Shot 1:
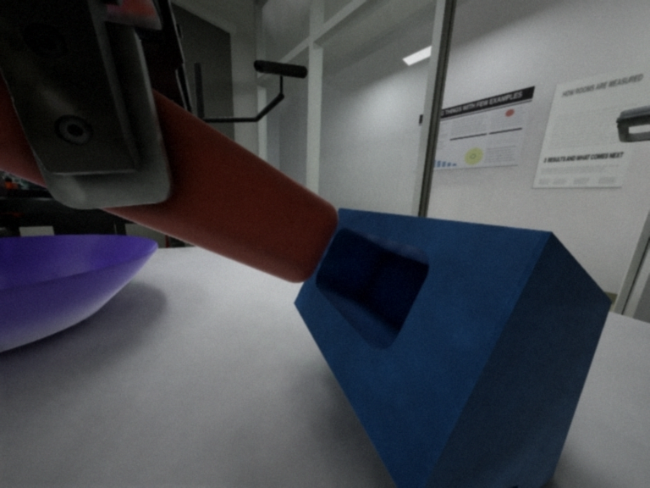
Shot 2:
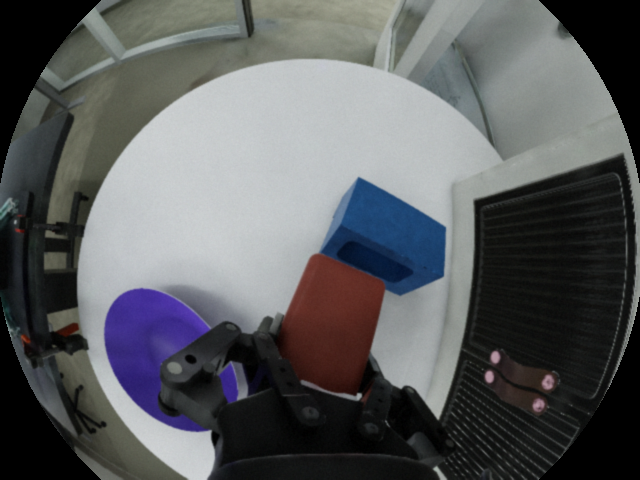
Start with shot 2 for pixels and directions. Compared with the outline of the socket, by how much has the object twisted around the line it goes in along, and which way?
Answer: Anticlockwise, 2°.
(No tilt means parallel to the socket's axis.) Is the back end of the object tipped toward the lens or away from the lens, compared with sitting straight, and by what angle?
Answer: Toward the lens, 2°
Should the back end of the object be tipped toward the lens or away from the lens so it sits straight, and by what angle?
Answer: Away from the lens, 2°
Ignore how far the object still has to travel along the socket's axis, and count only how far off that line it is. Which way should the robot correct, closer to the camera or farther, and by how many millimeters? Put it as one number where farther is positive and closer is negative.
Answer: +10.1 mm
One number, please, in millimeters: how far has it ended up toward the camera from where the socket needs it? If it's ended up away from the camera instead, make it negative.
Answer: +10.1 mm
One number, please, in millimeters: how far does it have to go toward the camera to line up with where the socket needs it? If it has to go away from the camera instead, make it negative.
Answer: -10.1 mm
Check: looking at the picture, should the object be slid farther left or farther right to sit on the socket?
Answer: Farther right
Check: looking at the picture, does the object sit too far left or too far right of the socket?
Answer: Too far left
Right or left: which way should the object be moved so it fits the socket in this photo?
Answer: right
